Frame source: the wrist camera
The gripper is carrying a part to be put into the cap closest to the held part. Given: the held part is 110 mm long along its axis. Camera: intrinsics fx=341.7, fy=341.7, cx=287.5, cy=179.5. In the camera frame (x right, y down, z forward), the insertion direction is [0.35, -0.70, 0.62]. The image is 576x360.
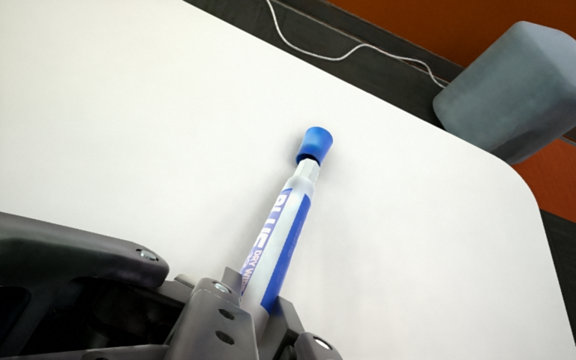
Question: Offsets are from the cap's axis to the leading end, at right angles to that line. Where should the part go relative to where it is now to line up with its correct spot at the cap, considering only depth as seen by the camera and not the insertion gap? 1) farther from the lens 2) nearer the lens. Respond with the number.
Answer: 1
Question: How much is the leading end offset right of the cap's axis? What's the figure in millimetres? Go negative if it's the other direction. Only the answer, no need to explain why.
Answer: 2.2
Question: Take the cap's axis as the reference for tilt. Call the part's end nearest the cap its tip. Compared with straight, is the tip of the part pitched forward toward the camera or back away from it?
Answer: The tip is pitched back away from the camera.
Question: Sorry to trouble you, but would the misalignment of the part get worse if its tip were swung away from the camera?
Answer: Yes
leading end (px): (309, 167)
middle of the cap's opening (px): (307, 162)
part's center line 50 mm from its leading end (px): (283, 227)
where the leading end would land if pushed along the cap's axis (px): (314, 157)
